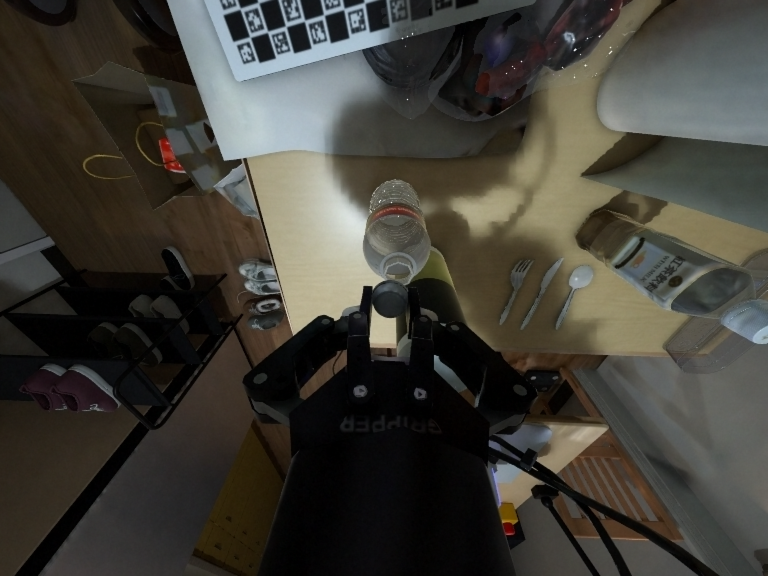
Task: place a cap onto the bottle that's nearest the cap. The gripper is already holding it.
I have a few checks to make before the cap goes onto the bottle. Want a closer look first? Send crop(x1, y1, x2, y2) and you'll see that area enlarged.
crop(350, 230, 450, 330)
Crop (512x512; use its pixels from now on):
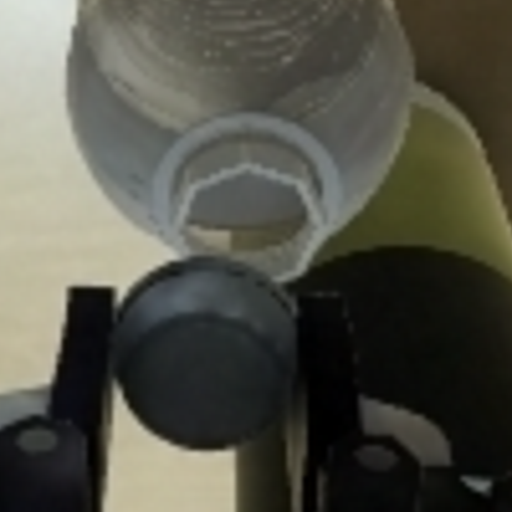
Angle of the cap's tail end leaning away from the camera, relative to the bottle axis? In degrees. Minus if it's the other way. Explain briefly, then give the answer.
Leading end at (206, 341)
10 mm back along its center line: (206, 377)
If it were straight, that would be at (206, 382)
The difference has a component of 4.5 px nearer to the camera
At about 5.29 px/mm, that's 4.5 / 5.29 = 0.9 mm
Its tail end leans asin(0.9 / 10) = 5° that way, so its leading end points further from the camera
=> -5
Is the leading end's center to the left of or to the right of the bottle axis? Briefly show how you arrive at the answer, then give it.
Leading end at (206, 341), bottle at (247, 231)
Gap along the axis ≈ 15.4 mm
Pushed straight on, it lands at (207, 283)
Its miss has a component of 41.1 px to the left
Scale that way ≈ 6.22 px/mm
Offset = 41.1 / 6.22 = 6.6 mm
=> Left
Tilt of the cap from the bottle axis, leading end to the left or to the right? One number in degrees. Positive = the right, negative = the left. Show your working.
Leading end at (206, 341)
10 mm back along its center line: (206, 377)
If it were straight, that would be at (206, 382)
The difference has a component of 0.4 px to the left
At about 6.81 px/mm, that's 0.4 / 6.81 = 0.1 mm
Its tail end leans asin(0.1 / 10) = 1° that way, so its leading end points to the right
=> 1
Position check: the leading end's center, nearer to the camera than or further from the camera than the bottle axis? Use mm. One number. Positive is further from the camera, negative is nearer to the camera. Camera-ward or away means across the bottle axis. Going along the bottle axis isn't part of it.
10.1
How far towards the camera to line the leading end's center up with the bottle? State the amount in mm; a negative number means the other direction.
10.1
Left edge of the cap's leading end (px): (109, 342)
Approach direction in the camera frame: [0.02, -0.58, 0.81]
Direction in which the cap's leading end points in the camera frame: [0.03, -0.51, 0.86]
